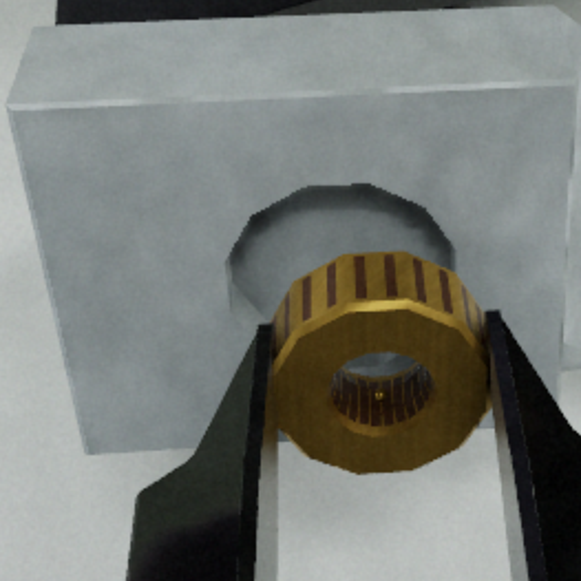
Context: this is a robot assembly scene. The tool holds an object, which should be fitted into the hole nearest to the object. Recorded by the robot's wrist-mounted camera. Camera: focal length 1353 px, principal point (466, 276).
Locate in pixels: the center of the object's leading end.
(377, 336)
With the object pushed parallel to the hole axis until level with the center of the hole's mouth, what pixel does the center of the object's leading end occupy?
(371, 253)
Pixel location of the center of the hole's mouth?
(342, 281)
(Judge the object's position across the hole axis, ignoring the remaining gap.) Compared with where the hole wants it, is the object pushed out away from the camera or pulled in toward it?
Pulled in
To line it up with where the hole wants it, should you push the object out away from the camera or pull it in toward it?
Push out
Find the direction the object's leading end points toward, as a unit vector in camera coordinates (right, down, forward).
[-0.09, -0.57, 0.81]
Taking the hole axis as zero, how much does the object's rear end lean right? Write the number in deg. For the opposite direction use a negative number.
0
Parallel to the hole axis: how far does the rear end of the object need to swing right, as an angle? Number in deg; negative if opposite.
0
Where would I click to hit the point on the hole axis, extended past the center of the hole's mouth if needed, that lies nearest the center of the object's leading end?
(346, 365)
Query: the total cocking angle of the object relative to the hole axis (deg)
1
